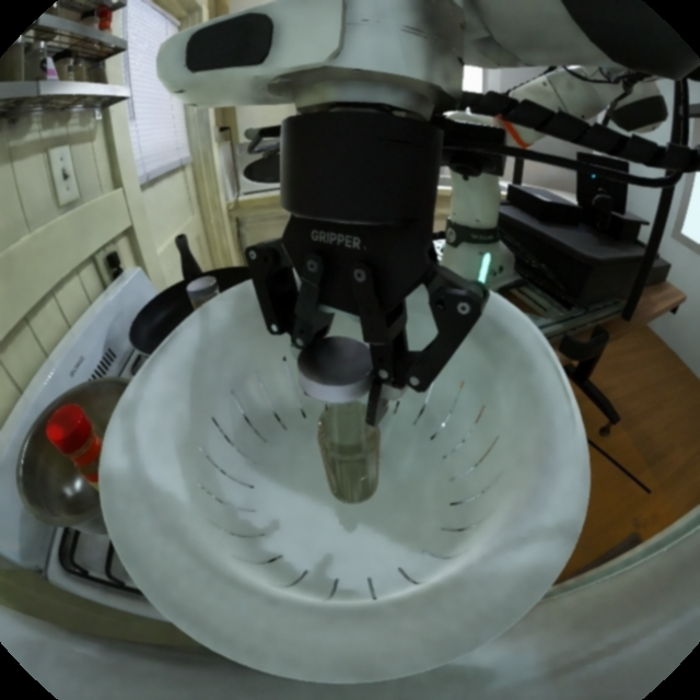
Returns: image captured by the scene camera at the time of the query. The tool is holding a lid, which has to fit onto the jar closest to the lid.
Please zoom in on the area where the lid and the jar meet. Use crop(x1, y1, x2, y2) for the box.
crop(280, 300, 460, 480)
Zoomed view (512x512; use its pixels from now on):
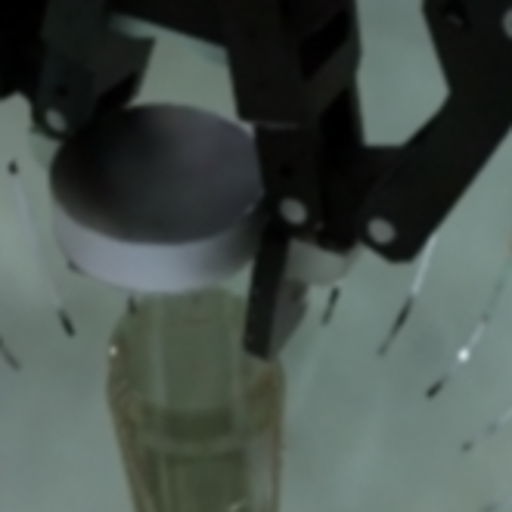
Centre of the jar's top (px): (192, 346)
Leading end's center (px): (160, 217)
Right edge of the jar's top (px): (276, 336)
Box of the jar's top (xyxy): [107, 283, 276, 416]
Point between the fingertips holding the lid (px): (185, 300)
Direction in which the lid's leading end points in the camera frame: [-0.01, 0.79, 0.62]
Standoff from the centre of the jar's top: 34 mm
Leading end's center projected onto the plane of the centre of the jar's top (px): (172, 320)
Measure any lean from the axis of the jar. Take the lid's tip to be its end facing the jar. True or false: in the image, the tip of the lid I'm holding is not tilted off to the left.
False
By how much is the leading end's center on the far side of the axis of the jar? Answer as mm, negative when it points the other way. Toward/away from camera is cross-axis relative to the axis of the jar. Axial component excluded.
+8
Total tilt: 4 deg
